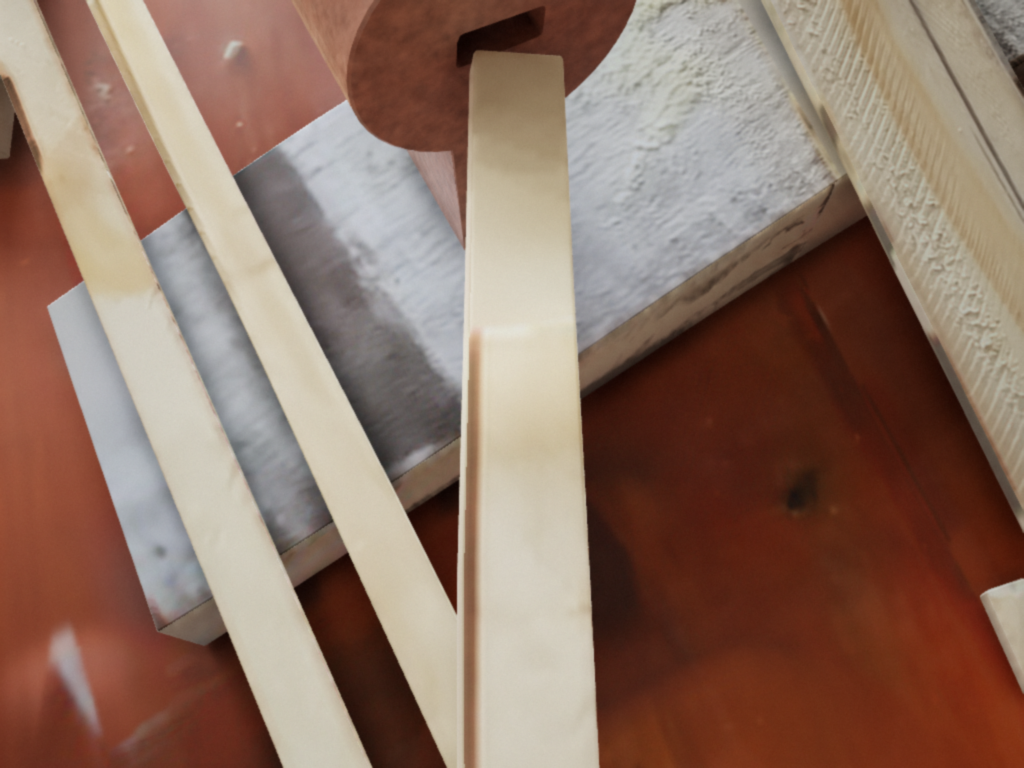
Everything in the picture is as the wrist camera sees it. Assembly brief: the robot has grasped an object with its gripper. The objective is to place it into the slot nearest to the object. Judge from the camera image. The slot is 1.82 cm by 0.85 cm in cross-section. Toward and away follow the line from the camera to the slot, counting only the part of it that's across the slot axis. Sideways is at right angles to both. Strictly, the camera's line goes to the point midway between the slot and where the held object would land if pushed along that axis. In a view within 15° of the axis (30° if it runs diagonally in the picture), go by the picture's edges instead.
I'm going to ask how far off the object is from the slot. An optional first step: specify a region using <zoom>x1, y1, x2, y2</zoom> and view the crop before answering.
<zoom>430, 0, 850, 420</zoom>
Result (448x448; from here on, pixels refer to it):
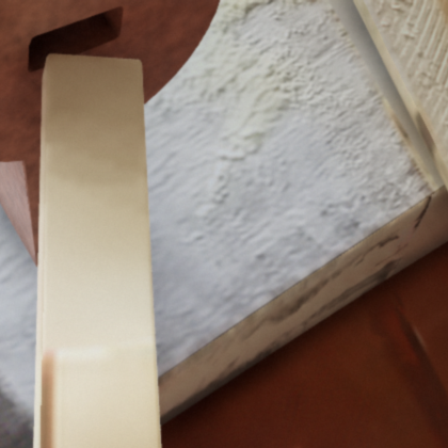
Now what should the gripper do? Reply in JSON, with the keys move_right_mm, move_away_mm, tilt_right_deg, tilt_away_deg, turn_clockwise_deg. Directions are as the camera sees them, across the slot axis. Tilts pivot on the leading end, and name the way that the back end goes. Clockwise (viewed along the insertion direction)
{"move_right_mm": 0.2, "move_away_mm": 0.5, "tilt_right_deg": 24, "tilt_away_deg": 12, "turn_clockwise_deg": -6}
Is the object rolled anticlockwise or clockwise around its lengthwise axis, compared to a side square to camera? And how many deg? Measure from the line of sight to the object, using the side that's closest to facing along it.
10° clockwise
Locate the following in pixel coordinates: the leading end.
x=91, y=66
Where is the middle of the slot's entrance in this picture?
x=75, y=39
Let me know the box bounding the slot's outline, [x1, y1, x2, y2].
[27, 7, 123, 70]
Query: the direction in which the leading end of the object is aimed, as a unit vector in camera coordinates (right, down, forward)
[-0.01, -0.90, 0.44]
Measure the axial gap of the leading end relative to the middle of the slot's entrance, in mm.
6.7
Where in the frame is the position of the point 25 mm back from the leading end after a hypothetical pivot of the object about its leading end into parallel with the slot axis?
x=162, y=174
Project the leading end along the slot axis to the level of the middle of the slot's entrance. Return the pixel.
x=73, y=38
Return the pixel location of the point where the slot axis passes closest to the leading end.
x=93, y=67
